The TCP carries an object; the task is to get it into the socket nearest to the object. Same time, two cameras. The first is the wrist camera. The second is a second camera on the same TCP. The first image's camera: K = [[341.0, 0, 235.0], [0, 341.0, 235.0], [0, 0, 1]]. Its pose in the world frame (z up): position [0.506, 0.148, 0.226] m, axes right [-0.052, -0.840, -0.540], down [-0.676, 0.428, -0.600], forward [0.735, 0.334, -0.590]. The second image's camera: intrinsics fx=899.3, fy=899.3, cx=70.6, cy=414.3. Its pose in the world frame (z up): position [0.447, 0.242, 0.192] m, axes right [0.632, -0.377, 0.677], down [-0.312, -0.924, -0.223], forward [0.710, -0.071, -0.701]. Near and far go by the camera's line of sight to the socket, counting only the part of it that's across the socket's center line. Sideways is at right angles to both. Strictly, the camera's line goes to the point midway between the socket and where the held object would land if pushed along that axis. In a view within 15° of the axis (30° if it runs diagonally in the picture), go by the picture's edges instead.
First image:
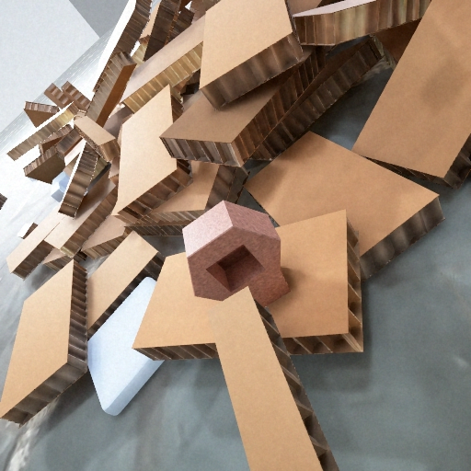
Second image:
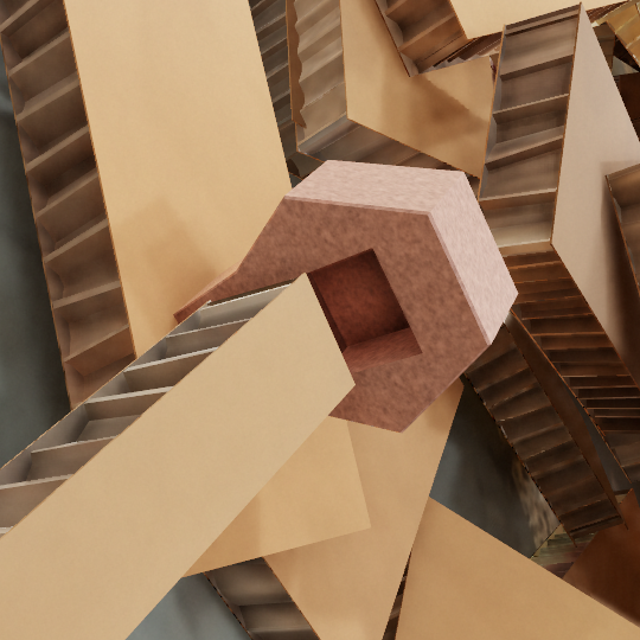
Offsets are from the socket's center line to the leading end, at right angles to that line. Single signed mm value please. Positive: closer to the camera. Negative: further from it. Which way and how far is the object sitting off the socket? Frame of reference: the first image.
-5.2

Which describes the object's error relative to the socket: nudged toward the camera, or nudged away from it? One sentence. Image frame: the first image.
It's nudged away from the camera.

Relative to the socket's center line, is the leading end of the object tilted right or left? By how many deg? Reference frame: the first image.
3° left

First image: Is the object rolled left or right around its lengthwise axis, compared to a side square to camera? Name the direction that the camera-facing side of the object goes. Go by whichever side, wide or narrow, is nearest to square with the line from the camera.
left

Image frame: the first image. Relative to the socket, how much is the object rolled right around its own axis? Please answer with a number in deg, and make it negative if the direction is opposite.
3

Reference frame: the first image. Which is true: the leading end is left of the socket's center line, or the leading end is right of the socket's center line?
left

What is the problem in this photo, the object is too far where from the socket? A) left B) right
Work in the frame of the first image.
A

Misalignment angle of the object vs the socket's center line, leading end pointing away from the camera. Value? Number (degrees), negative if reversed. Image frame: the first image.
-7

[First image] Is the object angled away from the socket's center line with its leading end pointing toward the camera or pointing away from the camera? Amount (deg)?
7° toward
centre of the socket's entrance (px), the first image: (236, 269)
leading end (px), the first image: (238, 308)
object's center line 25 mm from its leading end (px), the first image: (252, 349)
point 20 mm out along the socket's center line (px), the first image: (244, 293)
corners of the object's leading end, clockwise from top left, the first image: (206, 310), (247, 285), (267, 306), (229, 328)
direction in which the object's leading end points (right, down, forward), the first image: [-0.28, -0.65, 0.70]
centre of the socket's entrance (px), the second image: (344, 319)
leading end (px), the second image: (279, 341)
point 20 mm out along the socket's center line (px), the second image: (312, 357)
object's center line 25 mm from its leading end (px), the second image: (216, 400)
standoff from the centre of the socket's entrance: 24.1 mm
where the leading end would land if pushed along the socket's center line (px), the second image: (320, 296)
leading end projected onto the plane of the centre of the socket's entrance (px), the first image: (229, 278)

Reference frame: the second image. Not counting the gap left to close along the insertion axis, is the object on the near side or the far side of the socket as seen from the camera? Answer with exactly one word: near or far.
near

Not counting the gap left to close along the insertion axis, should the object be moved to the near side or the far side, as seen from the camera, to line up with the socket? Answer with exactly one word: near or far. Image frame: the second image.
far

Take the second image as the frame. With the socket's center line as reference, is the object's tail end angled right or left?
left

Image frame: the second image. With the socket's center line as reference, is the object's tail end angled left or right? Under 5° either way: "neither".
neither
